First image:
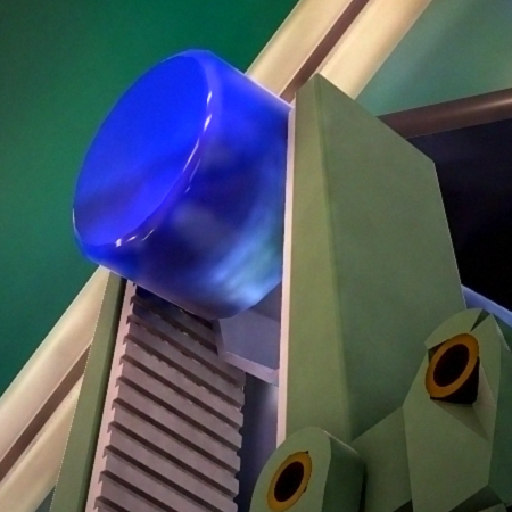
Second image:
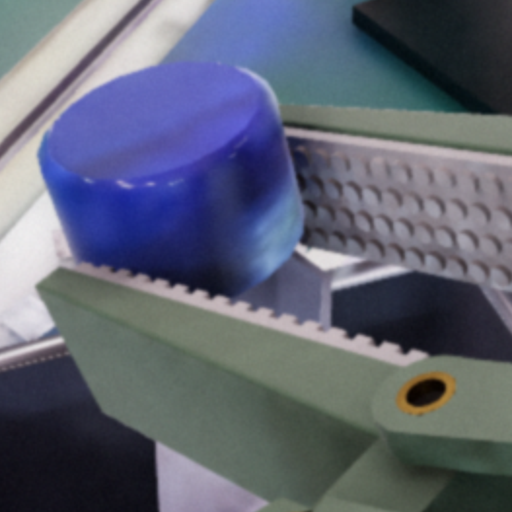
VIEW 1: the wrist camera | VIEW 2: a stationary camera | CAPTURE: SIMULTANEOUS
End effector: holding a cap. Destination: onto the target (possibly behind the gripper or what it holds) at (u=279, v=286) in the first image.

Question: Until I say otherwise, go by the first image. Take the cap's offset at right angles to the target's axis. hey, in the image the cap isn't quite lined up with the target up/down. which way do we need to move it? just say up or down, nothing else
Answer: down
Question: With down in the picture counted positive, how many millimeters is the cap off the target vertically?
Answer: -7.7 mm
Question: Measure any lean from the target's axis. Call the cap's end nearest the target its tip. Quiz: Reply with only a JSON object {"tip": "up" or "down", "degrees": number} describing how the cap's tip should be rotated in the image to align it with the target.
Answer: {"tip": "up", "degrees": 3}
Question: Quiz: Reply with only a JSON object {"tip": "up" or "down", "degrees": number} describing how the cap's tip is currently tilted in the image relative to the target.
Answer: {"tip": "down", "degrees": 3}
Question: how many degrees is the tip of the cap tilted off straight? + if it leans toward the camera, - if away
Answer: +13°
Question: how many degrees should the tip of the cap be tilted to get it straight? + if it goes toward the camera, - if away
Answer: -13°
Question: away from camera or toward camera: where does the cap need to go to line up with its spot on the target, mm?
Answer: toward camera, 8.1 mm
